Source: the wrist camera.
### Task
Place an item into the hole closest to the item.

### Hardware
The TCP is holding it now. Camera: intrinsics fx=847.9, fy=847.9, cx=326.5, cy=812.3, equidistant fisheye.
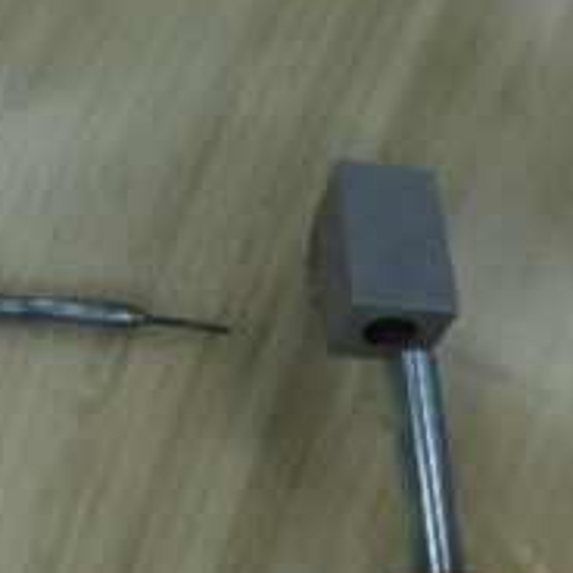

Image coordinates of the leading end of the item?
[409, 360]
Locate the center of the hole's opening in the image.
[389, 332]
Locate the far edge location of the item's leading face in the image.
[410, 371]
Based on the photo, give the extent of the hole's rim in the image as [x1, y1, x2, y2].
[361, 317, 418, 346]
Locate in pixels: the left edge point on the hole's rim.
[360, 335]
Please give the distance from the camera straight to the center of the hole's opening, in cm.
17.8 cm
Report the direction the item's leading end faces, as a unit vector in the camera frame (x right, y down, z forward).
[-0.09, -0.99, -0.04]
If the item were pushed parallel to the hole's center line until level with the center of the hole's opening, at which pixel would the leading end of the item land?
[407, 346]
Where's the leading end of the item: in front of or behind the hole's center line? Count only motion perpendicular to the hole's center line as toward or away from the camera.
behind
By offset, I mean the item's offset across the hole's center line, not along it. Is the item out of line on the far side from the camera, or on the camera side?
On the far side from the camera, 7 mm.
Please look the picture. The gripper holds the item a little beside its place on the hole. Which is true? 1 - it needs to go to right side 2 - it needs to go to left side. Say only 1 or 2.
2
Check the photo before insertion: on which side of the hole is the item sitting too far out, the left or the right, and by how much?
The right, 3 mm
